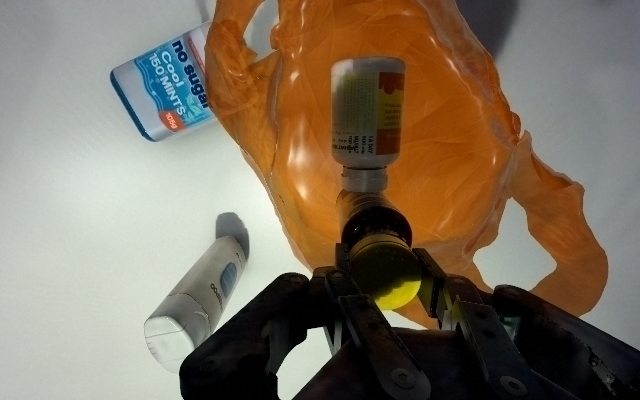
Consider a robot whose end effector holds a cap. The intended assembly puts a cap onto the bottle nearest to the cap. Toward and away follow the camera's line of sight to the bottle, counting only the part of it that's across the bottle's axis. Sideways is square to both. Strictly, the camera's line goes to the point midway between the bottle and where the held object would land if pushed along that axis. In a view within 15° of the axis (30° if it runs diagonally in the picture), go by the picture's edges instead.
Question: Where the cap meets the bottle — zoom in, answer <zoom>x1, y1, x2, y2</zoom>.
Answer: <zoom>310, 200, 450, 340</zoom>
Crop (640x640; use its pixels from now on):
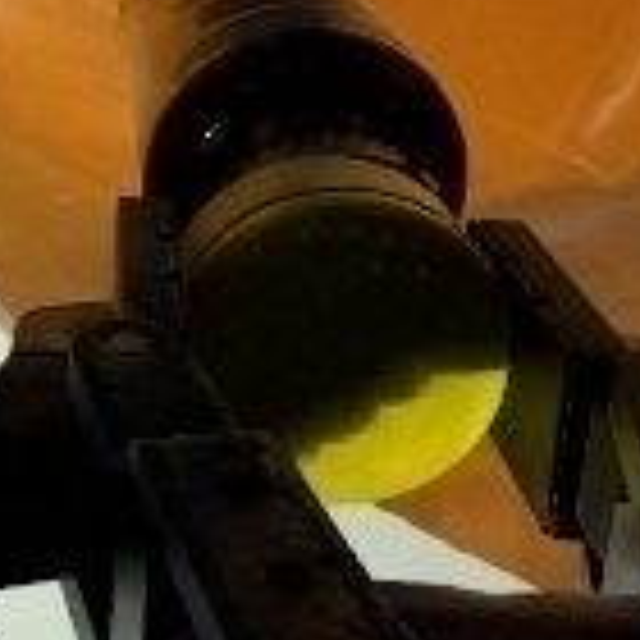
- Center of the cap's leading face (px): (319, 301)
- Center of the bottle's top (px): (341, 265)
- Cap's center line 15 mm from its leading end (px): (343, 365)
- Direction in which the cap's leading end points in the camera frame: [0.03, -0.25, 0.97]
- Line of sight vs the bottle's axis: 32 degrees
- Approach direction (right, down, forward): [0.01, -0.30, 0.95]
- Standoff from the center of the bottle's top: 9.4 mm
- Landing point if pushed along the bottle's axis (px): (305, 264)
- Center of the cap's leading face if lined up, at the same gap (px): (357, 302)

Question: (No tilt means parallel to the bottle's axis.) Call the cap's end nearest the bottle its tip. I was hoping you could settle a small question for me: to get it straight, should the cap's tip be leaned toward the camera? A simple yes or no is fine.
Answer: Yes

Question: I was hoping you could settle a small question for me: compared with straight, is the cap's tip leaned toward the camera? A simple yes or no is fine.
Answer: No

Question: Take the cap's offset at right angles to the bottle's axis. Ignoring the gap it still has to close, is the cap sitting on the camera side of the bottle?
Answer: Yes

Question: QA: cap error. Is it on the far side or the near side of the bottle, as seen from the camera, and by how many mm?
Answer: Near side, 2.0 mm

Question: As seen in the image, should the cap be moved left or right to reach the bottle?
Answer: Right

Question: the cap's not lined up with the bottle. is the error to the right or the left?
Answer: to the left

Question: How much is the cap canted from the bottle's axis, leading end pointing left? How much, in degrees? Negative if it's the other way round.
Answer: 0
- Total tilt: 3 degrees
